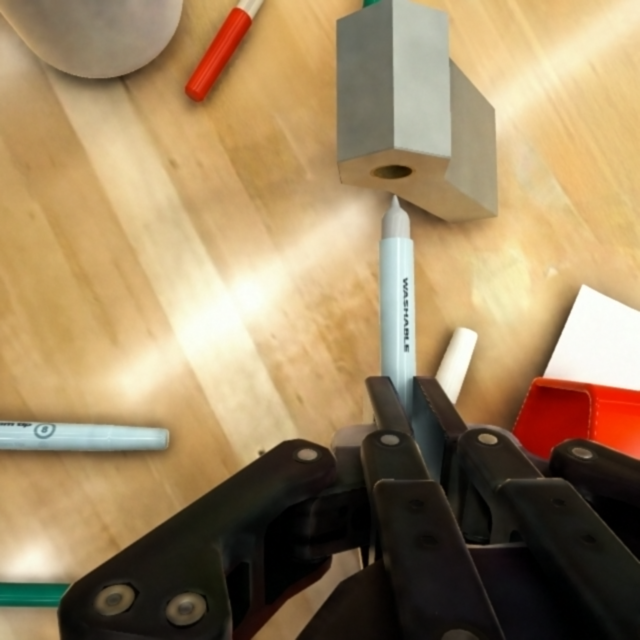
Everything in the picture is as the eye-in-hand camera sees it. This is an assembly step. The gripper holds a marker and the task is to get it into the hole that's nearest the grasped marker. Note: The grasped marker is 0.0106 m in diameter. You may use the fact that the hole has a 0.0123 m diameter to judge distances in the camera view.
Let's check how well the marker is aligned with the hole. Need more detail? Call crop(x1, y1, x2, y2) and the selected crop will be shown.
crop(310, 120, 510, 320)
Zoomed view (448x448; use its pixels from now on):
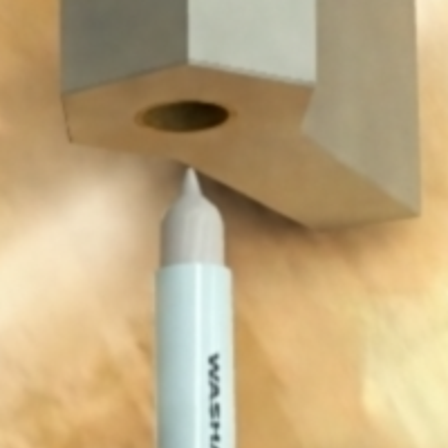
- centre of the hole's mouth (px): (185, 117)
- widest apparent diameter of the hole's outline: 88 px
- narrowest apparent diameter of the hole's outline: 30 px
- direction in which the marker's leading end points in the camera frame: [0.00, -0.99, 0.13]
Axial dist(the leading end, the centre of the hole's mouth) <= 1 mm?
no
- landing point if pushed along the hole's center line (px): (189, 106)
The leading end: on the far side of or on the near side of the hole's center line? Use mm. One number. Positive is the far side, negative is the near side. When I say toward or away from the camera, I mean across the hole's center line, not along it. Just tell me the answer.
-4.1
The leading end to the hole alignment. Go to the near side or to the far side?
far side
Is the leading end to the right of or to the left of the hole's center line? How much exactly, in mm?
right, 0.5 mm
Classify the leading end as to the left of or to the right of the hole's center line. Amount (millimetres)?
right, 0.5 mm
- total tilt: 2°
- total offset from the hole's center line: 4.1 mm
